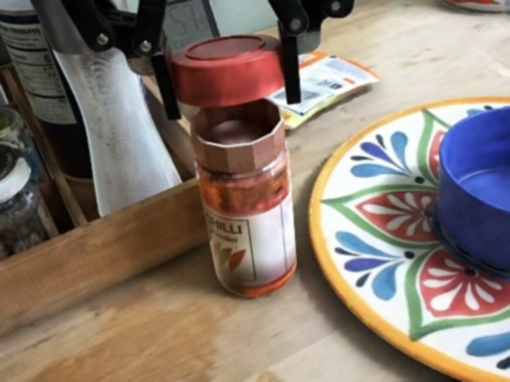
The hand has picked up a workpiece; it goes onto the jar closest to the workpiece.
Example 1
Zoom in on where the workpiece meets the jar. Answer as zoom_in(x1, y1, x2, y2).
zoom_in(160, 0, 350, 190)
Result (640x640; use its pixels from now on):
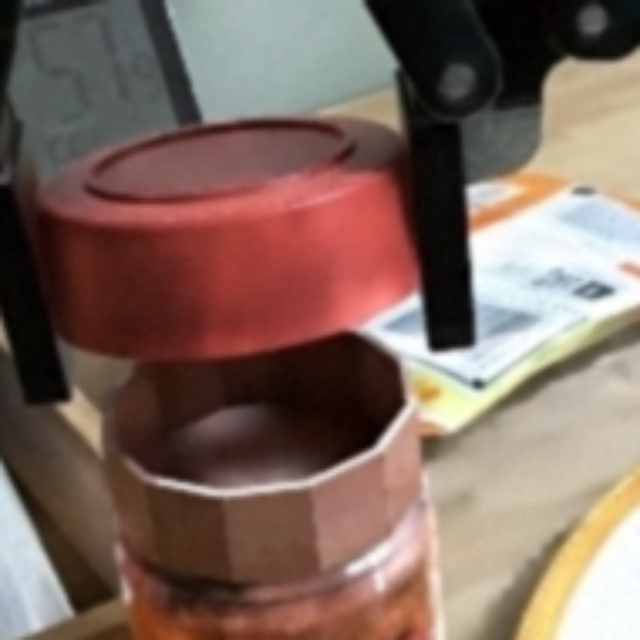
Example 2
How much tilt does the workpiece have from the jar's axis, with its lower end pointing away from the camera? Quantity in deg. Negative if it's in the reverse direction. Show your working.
If it were straight, the workpiece would be seen about 60° from end-on
It's seen about 72° from end-on
Its top leans 72 - 60 = 12° farther from the camera, so its lower end points closer to the camera
So: -12
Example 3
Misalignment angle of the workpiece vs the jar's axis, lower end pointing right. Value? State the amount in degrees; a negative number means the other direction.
0
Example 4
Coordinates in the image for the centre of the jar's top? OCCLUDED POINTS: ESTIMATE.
(256, 400)
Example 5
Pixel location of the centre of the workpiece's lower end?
(238, 292)
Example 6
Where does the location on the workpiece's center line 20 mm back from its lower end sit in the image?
(217, 160)
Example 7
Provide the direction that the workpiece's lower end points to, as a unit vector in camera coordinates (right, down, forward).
[0.13, 0.87, 0.47]
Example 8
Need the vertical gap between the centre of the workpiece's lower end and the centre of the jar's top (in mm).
18.8 mm
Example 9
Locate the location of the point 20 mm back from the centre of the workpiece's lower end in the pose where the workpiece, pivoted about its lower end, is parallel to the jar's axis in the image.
(220, 171)
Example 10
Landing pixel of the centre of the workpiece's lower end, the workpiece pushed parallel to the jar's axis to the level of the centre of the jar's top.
(255, 397)
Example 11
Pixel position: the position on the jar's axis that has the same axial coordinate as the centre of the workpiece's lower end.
(240, 294)
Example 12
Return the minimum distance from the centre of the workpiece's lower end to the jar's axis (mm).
0.8 mm
